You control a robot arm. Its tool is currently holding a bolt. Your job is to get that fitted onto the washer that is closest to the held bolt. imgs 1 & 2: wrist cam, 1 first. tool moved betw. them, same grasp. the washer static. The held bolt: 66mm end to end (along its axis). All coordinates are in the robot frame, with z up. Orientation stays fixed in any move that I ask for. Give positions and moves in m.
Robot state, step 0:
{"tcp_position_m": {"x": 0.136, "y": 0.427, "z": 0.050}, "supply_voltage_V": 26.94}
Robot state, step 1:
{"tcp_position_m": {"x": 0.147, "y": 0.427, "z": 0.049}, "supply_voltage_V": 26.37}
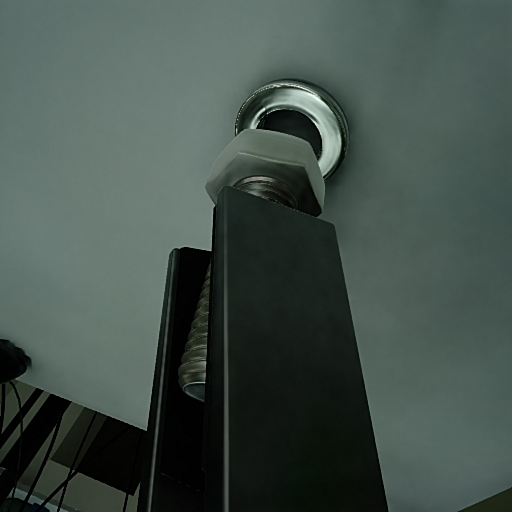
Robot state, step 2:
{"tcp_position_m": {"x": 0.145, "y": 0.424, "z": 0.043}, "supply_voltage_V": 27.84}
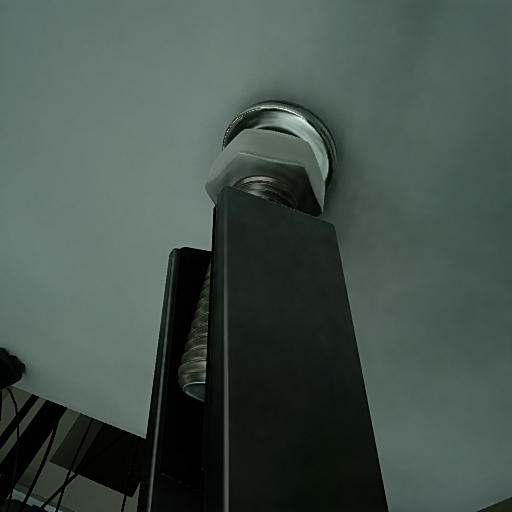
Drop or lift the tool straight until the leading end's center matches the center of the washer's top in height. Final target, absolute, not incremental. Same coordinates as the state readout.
{"x": 0.145, "y": 0.424, "z": 0.034}

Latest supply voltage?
27.84 V

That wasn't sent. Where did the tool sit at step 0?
{"x": 0.136, "y": 0.427, "z": 0.050}

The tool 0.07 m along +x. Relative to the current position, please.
{"x": 0.070, "y": 0.000, "z": 0.000}
